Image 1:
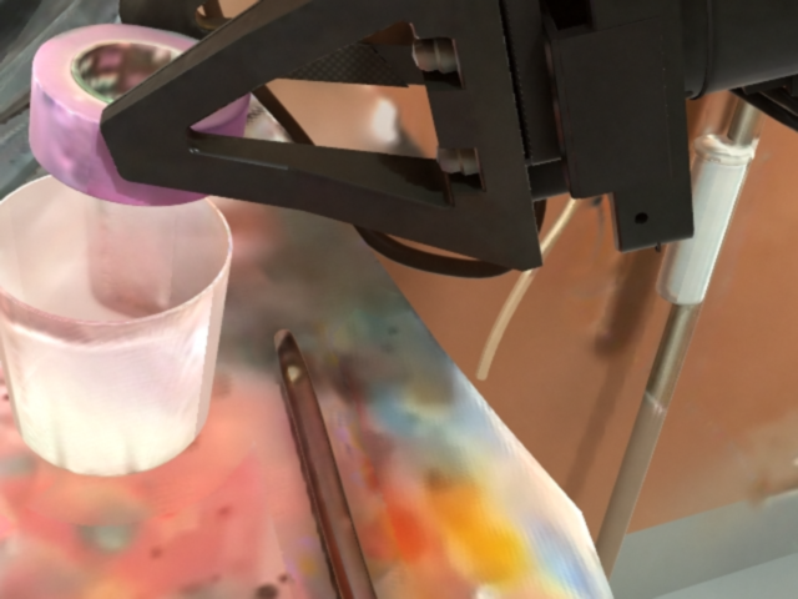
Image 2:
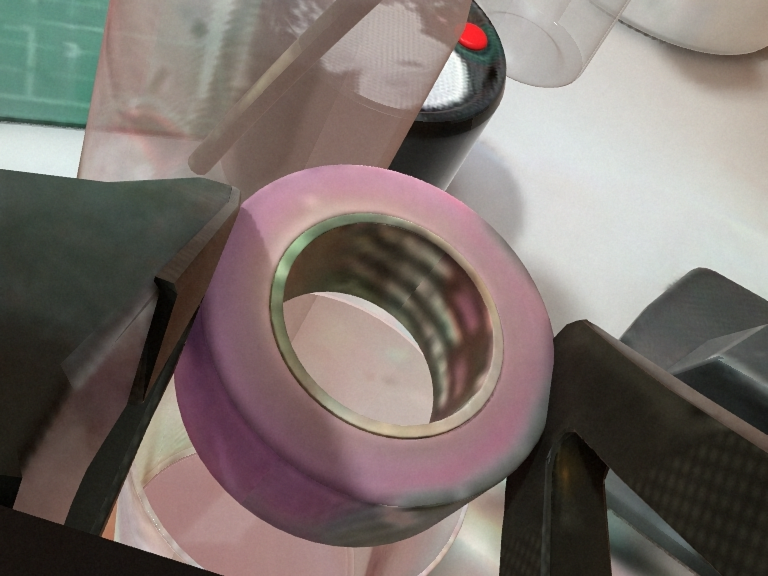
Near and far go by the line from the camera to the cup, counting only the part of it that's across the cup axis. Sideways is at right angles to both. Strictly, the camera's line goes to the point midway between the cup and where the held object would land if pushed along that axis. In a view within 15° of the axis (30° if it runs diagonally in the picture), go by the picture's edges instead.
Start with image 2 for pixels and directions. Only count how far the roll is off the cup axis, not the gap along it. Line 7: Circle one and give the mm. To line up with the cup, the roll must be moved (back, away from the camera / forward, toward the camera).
Back, away from the camera, 6.6 mm
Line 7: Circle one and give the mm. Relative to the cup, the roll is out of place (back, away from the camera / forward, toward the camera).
Forward, toward the camera, 6.6 mm
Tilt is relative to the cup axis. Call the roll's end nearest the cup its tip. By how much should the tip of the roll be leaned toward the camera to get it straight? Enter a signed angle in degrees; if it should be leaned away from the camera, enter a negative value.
5°
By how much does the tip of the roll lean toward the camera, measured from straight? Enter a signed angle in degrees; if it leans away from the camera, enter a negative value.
-5°
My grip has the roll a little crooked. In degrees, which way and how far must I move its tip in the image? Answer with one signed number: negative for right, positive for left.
-4°
